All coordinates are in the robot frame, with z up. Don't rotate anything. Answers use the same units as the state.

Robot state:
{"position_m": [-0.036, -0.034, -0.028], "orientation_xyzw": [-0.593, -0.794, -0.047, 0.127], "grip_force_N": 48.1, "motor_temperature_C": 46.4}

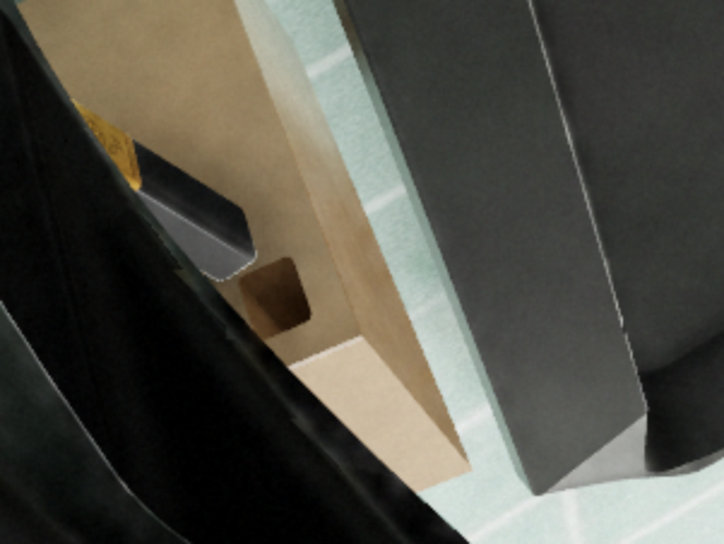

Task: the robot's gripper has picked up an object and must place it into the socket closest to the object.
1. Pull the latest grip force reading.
48.1 N

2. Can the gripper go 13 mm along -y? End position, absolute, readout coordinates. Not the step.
[-0.036, -0.047, -0.028]
